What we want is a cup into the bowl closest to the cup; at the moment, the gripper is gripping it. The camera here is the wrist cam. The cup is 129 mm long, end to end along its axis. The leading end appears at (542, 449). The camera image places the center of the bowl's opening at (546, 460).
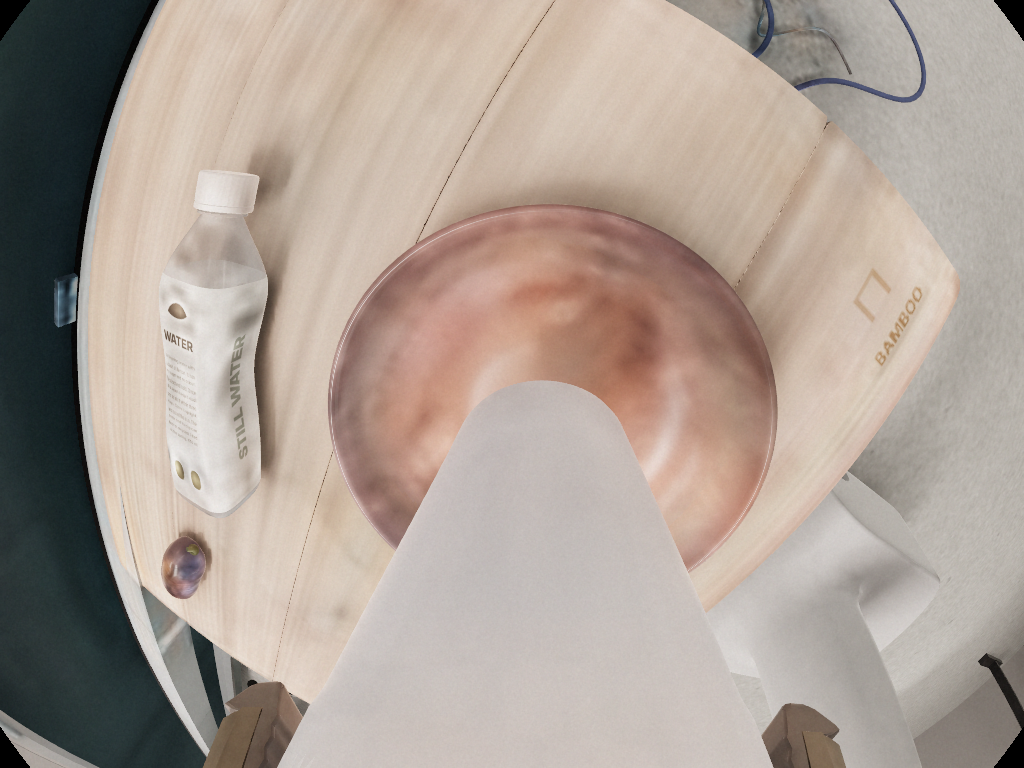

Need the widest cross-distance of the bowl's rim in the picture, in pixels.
438 px
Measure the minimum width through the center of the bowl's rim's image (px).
393 px
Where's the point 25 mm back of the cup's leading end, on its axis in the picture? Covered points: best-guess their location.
(541, 499)
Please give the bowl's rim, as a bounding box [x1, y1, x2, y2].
[333, 214, 771, 610]
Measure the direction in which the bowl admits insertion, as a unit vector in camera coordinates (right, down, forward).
[0.13, -0.35, 0.93]
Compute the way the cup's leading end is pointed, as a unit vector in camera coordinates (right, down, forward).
[0.06, -0.54, 0.84]
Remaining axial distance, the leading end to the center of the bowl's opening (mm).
20.0 mm
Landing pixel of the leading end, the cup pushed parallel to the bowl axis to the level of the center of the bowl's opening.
(545, 425)
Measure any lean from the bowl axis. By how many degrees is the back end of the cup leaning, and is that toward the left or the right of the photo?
5°, toward the right.
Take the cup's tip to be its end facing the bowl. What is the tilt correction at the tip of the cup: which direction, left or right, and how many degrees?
Right, 5°
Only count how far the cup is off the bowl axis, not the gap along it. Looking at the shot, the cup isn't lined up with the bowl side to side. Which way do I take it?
Right
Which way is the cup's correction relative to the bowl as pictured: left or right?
Right
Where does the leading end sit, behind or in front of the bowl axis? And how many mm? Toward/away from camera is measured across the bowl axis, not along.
in front, 16.9 mm
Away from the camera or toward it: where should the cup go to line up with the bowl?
Away from it
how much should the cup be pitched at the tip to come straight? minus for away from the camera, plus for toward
-11°
